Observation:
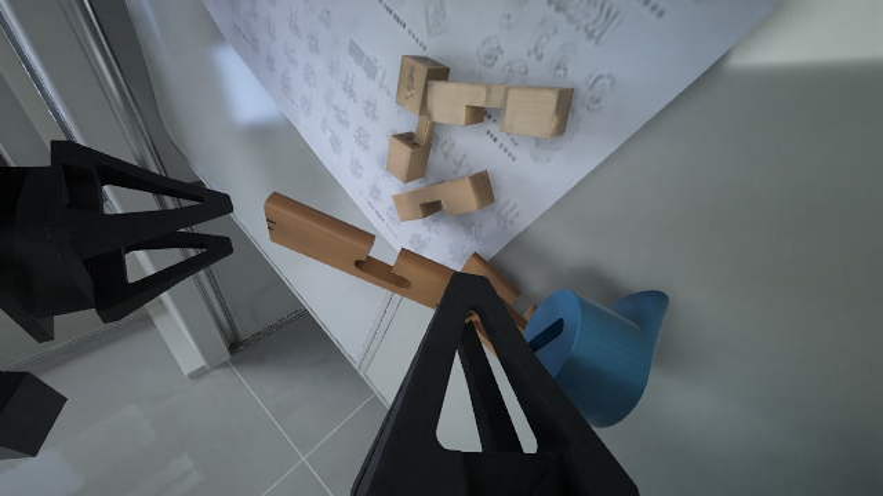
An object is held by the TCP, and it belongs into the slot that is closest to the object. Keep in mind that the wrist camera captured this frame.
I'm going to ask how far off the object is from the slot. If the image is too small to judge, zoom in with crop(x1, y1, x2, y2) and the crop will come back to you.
crop(250, 70, 600, 420)
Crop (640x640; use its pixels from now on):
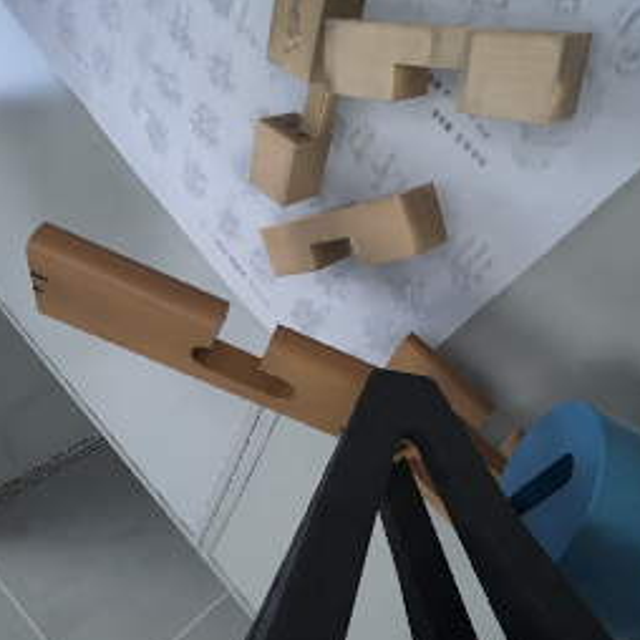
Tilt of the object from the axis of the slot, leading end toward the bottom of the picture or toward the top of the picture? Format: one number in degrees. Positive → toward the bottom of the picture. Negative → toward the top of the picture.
-4
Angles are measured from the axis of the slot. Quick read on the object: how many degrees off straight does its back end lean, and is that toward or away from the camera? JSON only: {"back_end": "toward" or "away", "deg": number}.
{"back_end": "toward", "deg": 4}
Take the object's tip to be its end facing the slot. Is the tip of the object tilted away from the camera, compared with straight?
Yes
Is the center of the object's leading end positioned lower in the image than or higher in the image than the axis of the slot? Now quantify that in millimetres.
0 mm
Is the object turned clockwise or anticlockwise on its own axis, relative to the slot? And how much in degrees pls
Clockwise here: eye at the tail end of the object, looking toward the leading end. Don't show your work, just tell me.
8° clockwise
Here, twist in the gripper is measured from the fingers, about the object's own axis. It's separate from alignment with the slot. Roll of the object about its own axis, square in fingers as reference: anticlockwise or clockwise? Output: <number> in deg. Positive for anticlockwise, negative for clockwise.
-2
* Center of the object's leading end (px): (418, 431)
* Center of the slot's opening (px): (536, 490)
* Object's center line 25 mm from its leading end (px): (322, 389)
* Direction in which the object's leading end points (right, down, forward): [0.91, 0.40, 0.11]
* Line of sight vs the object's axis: 73°
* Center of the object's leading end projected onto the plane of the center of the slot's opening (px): (536, 491)
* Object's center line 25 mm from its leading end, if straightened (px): (324, 383)
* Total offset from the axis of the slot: 0 mm
